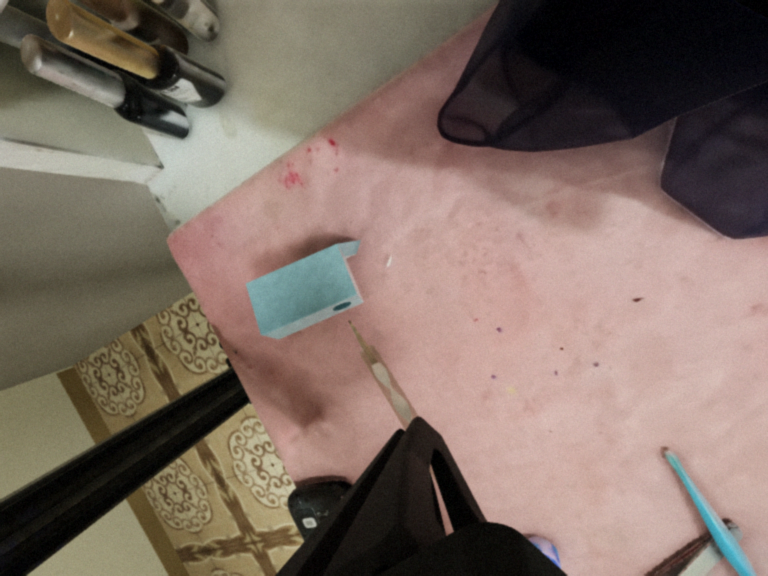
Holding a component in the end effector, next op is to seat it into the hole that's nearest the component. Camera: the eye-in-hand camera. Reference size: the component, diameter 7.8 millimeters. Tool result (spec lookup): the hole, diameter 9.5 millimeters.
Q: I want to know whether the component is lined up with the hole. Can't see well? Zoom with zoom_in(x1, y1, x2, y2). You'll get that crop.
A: zoom_in(310, 280, 420, 390)
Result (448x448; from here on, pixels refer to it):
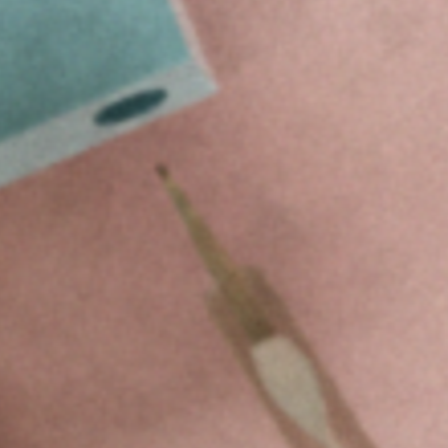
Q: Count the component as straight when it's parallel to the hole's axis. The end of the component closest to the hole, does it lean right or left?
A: It leans left.
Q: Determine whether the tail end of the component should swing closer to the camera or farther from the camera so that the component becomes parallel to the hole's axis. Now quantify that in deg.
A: farther, 10 deg
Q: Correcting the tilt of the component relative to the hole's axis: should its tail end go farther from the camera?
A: yes
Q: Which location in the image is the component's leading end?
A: (158, 165)
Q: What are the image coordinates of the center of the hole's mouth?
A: (130, 107)
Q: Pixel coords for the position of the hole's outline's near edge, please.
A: (126, 97)
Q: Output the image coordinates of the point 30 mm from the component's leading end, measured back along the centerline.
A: (291, 381)
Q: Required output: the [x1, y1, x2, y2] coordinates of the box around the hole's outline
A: [93, 89, 167, 125]
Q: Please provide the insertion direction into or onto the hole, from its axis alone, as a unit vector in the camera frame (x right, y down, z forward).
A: [-0.38, -0.88, 0.28]
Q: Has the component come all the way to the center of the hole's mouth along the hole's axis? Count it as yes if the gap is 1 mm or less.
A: no
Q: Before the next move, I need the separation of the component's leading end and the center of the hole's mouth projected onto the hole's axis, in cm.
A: 0.81 cm
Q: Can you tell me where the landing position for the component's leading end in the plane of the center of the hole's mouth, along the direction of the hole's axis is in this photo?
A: (135, 104)
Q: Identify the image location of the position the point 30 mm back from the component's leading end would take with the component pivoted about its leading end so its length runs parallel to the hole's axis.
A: (253, 408)
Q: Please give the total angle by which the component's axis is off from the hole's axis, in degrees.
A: 13 deg
